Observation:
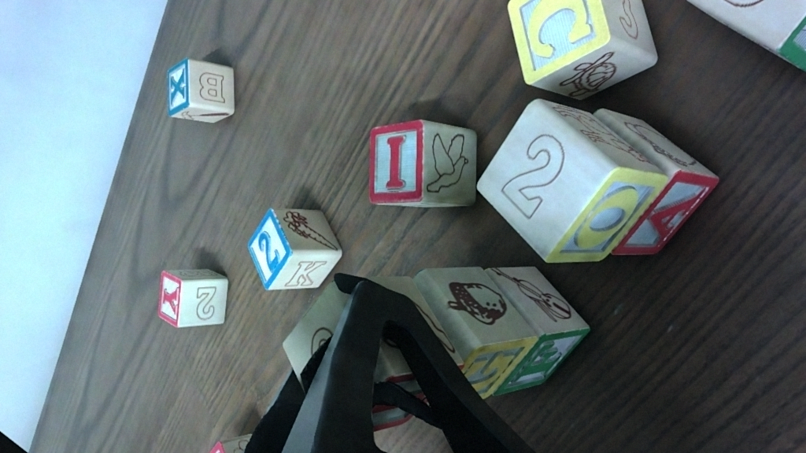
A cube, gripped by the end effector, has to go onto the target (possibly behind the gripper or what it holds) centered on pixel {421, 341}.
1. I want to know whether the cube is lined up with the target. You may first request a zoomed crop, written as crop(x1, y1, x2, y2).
crop(310, 193, 570, 453)
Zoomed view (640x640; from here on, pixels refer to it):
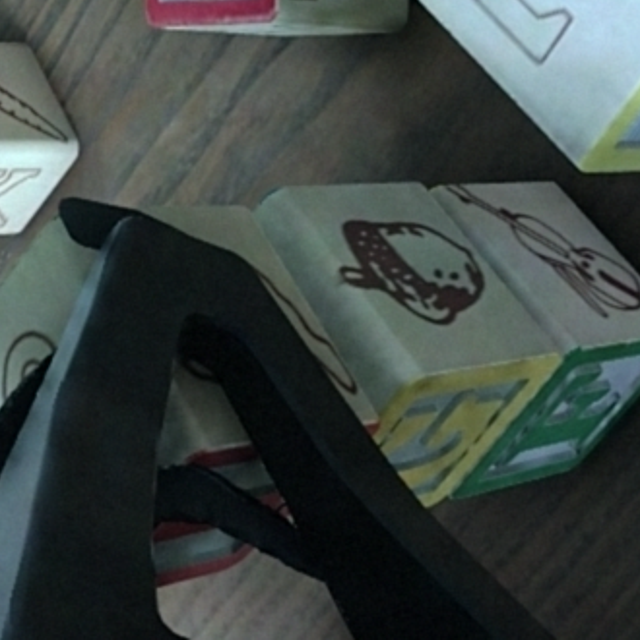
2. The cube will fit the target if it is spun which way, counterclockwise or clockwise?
counterclockwise
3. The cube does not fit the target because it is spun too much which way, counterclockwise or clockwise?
clockwise
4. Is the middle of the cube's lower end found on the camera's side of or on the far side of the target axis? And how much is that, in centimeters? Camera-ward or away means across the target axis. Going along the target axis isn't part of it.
0.17 cm to the camera's side
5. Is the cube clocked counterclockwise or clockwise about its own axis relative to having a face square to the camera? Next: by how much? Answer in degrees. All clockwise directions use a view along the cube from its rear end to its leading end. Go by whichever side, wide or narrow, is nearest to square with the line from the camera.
30 degrees counterclockwise
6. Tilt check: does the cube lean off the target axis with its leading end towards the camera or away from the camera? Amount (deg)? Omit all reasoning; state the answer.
4 degrees away
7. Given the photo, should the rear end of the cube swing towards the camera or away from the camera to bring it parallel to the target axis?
Away
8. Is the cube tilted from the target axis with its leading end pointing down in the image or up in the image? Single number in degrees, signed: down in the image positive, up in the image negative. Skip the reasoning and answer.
1
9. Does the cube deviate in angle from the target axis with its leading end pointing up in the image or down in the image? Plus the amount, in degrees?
1 degree down
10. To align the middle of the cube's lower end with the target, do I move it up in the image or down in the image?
Up
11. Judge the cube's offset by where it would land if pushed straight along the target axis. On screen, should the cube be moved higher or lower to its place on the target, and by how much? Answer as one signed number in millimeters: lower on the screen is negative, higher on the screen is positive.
+1.9 mm
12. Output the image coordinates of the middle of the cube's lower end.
(245, 386)
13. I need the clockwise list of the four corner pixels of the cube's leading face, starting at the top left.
(254, 205), (390, 421), (236, 568), (121, 356)
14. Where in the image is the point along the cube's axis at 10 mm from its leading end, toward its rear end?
(184, 394)
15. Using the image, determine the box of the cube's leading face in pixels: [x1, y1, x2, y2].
[121, 205, 390, 568]
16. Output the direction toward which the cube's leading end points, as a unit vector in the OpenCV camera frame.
[0.68, 0.05, 0.73]
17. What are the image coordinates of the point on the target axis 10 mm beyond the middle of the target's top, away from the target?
(211, 373)
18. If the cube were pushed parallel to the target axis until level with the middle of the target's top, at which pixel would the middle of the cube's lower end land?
(285, 380)
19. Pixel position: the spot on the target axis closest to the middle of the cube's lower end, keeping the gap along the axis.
(233, 370)
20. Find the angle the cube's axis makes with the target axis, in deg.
4
